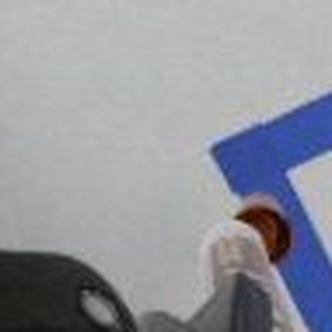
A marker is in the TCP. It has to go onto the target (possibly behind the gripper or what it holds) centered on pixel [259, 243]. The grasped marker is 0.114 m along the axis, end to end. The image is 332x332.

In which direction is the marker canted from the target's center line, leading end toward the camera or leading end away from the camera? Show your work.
Leading end at (231, 251)
10 mm back along its center line: (233, 261)
If it were straight, that would be at (230, 264)
The difference has a component of 3.1 px toward the camera
At about 3.62 px/mm, that's 3.1 / 3.62 = 0.9 mm
Its rear end leans asin(0.9 / 10) = 5° that way, so its leading end points away from the camera
Answer: away
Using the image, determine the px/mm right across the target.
3.5
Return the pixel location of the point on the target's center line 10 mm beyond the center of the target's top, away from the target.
(259, 255)
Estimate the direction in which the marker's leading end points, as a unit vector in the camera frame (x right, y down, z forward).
[-0.04, -0.14, 0.99]
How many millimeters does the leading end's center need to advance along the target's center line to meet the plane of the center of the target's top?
Can't tell exactly from this far: about 0 to 9 mm. A closer look would settle it.
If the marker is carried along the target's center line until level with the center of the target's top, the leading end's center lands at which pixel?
(232, 244)
